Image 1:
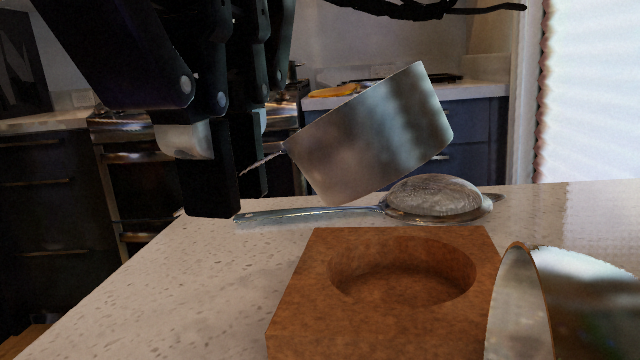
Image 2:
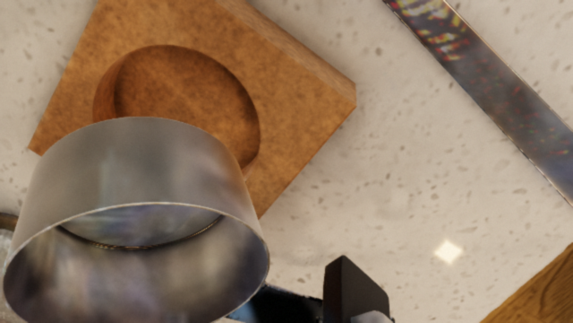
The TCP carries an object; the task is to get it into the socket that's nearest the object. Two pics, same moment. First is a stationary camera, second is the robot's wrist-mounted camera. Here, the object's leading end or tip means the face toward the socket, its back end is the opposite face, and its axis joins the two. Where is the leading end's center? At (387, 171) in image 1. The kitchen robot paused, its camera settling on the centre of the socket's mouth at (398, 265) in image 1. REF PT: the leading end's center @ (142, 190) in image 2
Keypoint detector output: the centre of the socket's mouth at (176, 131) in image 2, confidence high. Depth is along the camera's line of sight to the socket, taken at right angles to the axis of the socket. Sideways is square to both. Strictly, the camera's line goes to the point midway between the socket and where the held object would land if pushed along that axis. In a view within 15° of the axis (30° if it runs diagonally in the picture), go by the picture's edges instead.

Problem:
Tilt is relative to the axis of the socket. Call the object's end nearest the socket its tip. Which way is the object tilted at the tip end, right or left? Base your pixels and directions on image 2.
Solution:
Left
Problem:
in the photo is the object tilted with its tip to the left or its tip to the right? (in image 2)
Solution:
left
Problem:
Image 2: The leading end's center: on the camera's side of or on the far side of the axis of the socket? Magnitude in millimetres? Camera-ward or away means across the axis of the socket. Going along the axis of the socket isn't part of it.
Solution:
camera's side, 3 mm
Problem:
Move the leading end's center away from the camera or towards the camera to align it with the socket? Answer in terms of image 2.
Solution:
away
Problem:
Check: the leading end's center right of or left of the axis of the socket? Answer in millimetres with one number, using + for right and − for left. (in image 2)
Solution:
2
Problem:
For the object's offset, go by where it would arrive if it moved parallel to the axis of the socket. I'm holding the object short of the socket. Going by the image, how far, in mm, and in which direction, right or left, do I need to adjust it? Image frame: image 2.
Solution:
2 mm, left
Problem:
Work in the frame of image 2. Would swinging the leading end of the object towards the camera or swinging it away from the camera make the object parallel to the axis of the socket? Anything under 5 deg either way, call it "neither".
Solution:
neither
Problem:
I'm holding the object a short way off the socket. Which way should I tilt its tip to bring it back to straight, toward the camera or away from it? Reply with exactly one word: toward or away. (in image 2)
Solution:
away
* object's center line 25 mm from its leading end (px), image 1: (353, 110)
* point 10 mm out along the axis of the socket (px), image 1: (397, 242)
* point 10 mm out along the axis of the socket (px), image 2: (166, 144)
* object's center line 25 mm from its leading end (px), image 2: (145, 275)
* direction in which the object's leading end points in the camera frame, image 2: [-0.22, -0.71, 0.66]
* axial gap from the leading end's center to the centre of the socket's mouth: 39 mm
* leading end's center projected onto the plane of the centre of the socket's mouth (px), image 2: (187, 128)
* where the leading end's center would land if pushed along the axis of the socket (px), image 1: (391, 269)
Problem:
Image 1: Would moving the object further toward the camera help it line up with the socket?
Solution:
No
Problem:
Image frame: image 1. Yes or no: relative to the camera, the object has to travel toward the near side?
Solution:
No
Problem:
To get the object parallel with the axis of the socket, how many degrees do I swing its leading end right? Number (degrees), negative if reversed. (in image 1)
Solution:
-26.6
